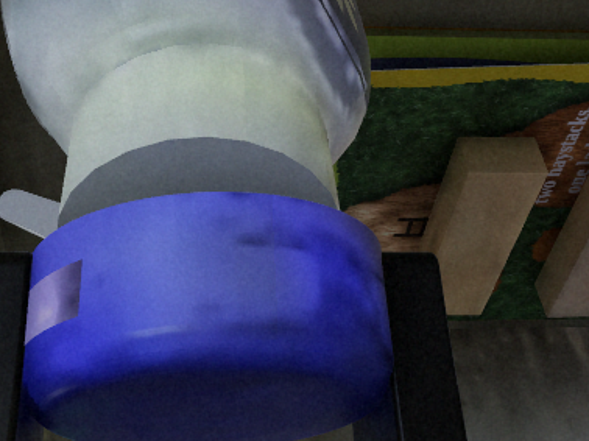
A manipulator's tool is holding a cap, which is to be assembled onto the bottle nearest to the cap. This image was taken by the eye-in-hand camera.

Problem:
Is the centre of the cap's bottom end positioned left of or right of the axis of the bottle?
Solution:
right
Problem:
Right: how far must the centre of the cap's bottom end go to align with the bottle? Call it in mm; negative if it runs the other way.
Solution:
-0.7
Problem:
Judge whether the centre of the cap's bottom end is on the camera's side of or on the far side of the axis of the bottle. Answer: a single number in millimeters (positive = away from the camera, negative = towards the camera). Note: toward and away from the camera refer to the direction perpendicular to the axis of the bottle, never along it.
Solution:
-6.6
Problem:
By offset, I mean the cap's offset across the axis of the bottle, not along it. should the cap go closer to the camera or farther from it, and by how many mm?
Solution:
farther from the camera, 6.6 mm
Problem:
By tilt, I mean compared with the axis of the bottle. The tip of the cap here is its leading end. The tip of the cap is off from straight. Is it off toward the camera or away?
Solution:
toward
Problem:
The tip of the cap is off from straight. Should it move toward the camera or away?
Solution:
away
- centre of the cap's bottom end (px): [207, 264]
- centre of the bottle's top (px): [201, 241]
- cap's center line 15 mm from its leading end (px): [210, 394]
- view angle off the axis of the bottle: 48 deg
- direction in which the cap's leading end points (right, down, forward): [-0.06, -0.86, 0.51]
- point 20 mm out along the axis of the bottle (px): [204, 375]
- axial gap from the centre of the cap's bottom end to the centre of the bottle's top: 9.5 mm
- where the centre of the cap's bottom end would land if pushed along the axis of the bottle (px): [206, 205]
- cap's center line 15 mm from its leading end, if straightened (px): [210, 376]
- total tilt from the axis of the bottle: 17 deg
